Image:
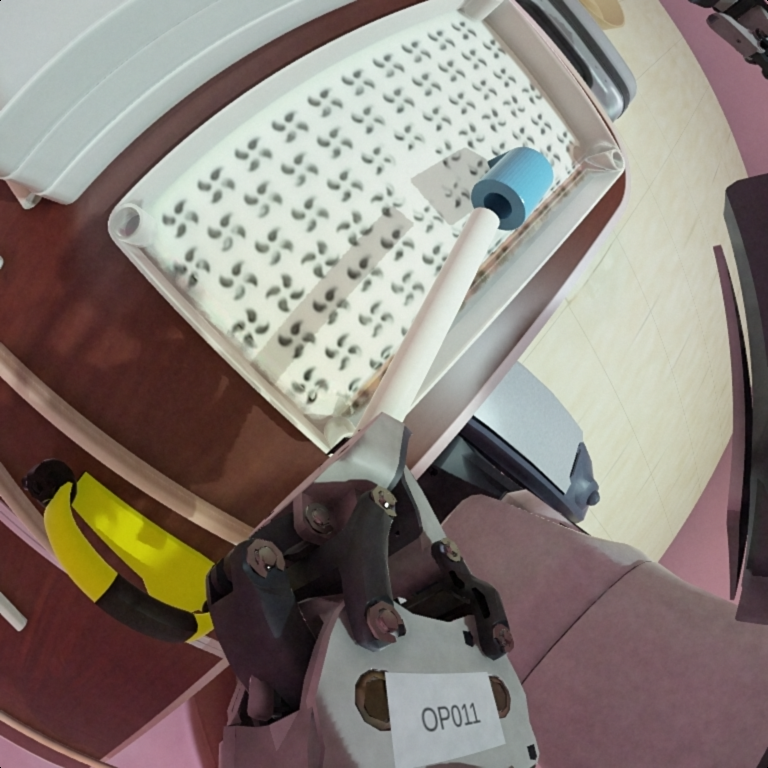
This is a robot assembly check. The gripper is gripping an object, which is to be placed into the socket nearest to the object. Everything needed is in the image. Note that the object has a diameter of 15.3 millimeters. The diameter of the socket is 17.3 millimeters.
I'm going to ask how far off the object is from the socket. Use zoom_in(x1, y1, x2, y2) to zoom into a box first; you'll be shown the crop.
zoom_in(400, 180, 530, 310)
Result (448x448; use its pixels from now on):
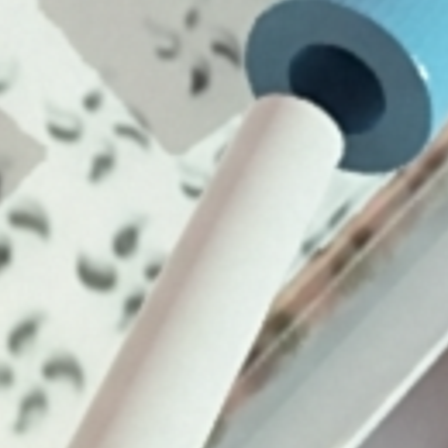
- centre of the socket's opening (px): x=336, y=89
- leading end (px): x=293, y=133
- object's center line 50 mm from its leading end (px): x=163, y=389
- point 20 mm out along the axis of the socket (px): x=279, y=155
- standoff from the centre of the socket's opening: 18 mm
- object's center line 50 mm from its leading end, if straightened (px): x=115, y=341
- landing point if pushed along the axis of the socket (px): x=344, y=74
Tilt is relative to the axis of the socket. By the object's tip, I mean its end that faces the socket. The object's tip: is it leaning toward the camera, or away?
toward
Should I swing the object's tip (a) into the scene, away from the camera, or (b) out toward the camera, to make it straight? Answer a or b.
a
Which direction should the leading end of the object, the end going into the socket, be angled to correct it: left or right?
right
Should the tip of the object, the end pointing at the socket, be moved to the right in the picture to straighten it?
Yes
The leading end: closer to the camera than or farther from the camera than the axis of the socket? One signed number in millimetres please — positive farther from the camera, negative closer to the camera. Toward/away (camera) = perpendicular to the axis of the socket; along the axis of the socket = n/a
-4
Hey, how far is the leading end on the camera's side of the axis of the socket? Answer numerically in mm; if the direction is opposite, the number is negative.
4
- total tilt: 11 degrees
